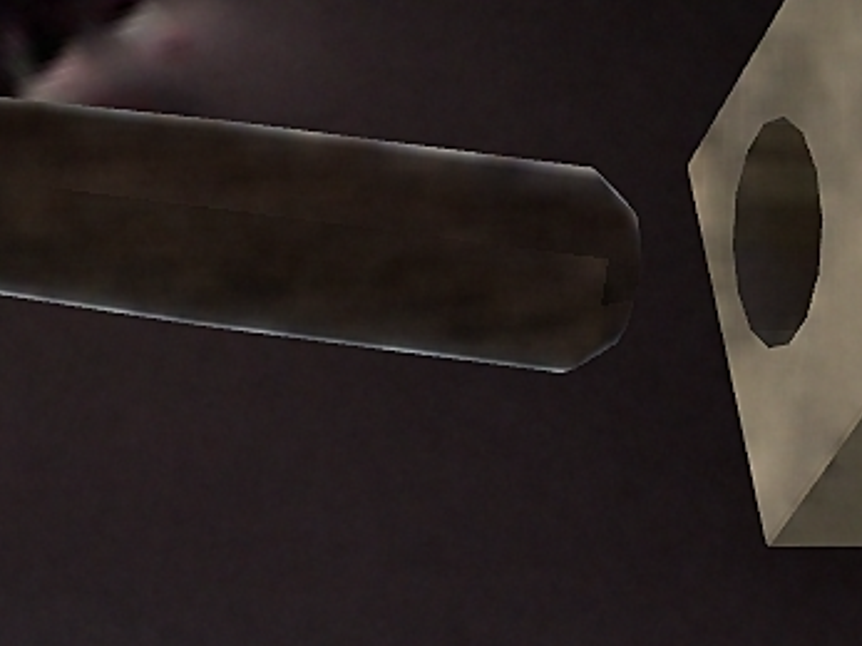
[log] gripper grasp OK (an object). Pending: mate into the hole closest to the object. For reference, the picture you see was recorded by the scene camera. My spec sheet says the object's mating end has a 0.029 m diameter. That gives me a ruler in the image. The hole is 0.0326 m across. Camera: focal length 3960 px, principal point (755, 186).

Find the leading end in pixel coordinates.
(618, 275)

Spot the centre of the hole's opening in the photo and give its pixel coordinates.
(776, 232)

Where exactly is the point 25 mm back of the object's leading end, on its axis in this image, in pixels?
(446, 253)

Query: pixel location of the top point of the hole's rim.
(779, 116)

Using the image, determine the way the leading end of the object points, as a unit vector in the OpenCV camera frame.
[0.94, 0.13, 0.32]

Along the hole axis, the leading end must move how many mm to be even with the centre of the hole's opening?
19.5 mm

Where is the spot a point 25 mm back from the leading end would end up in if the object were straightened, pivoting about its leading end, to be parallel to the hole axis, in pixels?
(448, 272)

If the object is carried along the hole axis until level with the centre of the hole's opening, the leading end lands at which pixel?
(746, 278)

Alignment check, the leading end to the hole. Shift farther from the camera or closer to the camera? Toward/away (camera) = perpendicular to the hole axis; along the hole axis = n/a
closer

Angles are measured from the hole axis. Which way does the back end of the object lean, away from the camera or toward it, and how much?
Away from the camera, 3.5 degrees.

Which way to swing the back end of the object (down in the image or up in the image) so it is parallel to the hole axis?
down

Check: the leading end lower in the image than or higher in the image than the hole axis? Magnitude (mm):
6.5 mm lower

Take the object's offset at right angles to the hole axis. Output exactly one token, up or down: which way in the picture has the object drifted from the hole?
down
